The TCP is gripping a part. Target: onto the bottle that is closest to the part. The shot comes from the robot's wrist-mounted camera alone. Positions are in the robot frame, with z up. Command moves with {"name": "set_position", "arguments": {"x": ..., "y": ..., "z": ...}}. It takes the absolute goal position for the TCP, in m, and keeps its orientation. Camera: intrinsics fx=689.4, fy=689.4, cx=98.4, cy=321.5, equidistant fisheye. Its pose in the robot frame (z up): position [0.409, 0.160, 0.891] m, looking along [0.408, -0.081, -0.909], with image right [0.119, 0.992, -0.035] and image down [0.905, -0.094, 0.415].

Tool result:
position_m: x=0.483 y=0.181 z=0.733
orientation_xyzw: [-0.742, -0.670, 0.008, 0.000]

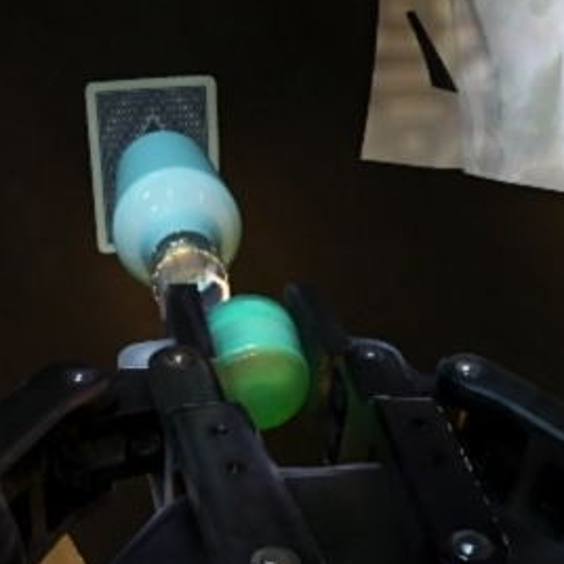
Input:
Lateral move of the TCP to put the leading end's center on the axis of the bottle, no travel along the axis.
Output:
{"name": "set_position", "arguments": {"x": 0.483, "y": 0.171, "z": 0.733}}
